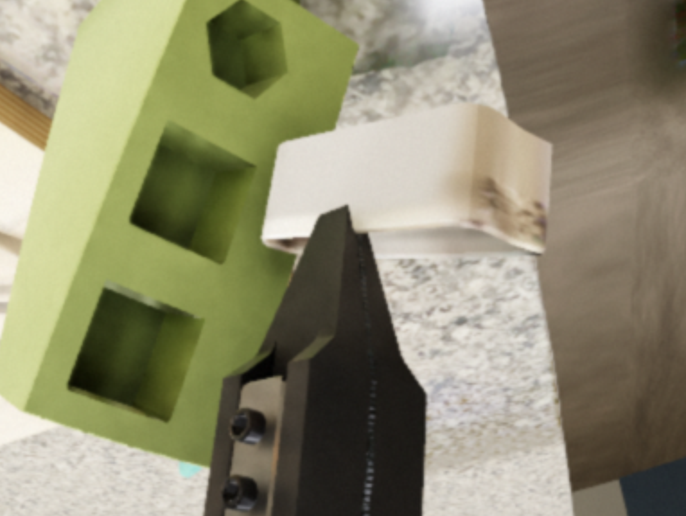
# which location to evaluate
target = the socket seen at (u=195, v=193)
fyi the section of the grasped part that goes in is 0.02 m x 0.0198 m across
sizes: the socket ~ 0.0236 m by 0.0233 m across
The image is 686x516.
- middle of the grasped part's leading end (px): [282, 203]
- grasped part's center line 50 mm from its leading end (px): [484, 184]
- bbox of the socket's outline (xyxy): [127, 118, 257, 265]
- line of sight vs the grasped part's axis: 42 degrees
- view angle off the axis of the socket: 29 degrees
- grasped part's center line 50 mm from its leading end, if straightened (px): [462, 184]
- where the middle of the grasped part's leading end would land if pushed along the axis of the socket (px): [259, 205]

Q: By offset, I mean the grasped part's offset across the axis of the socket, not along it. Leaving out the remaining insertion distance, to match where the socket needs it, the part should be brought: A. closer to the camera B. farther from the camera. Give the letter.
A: A

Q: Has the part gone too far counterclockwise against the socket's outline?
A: Yes

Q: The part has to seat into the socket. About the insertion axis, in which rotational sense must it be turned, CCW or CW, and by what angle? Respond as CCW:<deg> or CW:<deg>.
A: CW:7

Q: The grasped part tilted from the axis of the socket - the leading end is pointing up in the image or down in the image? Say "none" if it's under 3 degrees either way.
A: none

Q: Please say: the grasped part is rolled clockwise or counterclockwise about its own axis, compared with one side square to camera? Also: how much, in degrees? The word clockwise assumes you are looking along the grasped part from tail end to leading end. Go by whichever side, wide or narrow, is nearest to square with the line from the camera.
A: clockwise, 19 degrees

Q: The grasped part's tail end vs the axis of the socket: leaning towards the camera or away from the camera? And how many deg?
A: away, 7 degrees

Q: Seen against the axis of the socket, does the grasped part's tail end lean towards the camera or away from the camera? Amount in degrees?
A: away, 7 degrees

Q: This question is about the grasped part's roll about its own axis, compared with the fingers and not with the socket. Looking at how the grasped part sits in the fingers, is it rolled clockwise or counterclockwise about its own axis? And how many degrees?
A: counterclockwise, 8 degrees
